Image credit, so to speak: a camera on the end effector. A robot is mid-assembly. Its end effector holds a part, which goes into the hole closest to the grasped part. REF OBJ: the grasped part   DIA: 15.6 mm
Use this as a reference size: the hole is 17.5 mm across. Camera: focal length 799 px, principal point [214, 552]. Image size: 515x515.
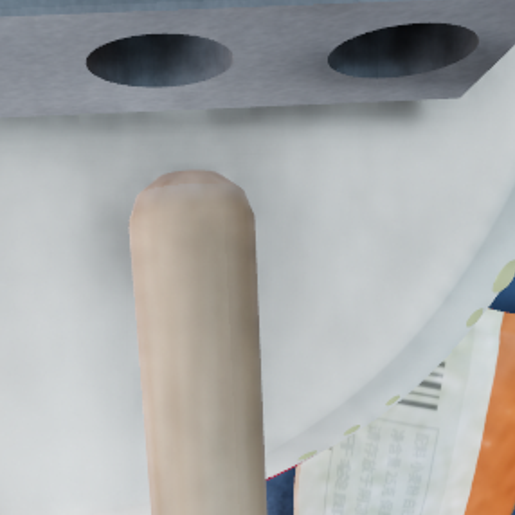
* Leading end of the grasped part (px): [189, 177]
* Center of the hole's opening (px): [160, 62]
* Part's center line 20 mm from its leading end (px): [199, 345]
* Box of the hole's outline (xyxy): [85, 33, 233, 87]
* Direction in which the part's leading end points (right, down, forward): [-0.06, -0.97, -0.24]
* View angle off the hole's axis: 72 degrees
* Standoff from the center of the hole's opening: 13 mm
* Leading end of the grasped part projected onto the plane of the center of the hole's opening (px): [183, 61]

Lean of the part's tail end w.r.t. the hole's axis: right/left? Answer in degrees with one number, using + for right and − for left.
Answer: +1

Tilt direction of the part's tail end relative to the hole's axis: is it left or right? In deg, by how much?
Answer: Right, 1 degree
